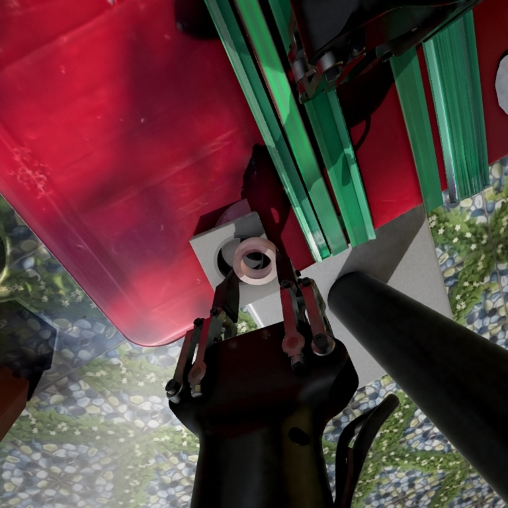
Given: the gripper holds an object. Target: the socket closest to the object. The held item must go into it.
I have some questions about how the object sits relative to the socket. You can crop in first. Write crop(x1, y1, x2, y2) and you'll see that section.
crop(180, 160, 320, 300)
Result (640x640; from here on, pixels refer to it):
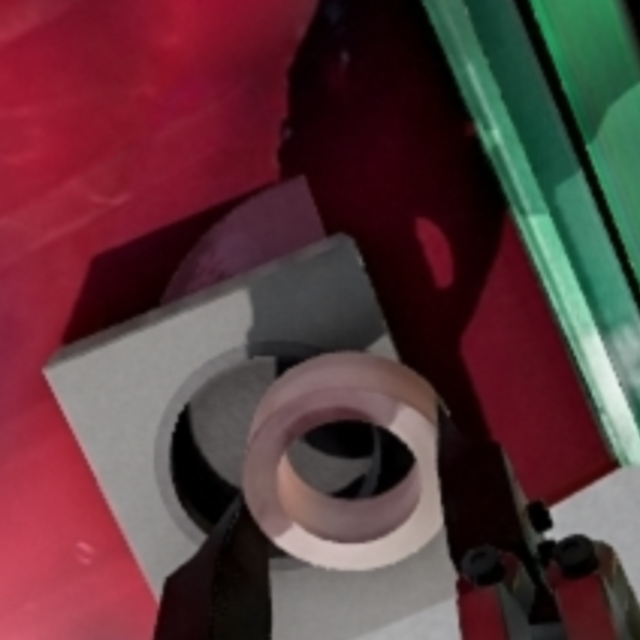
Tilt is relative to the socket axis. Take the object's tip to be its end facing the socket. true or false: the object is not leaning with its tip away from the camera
true
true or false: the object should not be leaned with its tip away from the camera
false
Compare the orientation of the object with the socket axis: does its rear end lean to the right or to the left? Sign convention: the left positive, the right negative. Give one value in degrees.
13
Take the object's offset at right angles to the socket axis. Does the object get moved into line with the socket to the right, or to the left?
left
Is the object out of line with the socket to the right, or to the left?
right
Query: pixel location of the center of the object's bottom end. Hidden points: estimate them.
[351, 442]
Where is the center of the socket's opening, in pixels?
[276, 459]
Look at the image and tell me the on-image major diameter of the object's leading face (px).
201 px
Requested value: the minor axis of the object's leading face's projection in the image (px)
174 px
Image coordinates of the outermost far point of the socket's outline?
[311, 551]
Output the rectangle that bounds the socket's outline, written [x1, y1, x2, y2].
[169, 355, 380, 558]
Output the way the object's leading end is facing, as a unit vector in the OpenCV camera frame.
[0.03, -0.48, 0.88]
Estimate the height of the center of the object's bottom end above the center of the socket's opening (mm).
7 mm
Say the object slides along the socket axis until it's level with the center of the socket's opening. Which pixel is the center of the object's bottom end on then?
[346, 433]
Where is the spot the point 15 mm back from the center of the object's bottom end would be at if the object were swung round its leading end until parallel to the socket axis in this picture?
[361, 463]
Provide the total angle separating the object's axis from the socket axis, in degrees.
16°
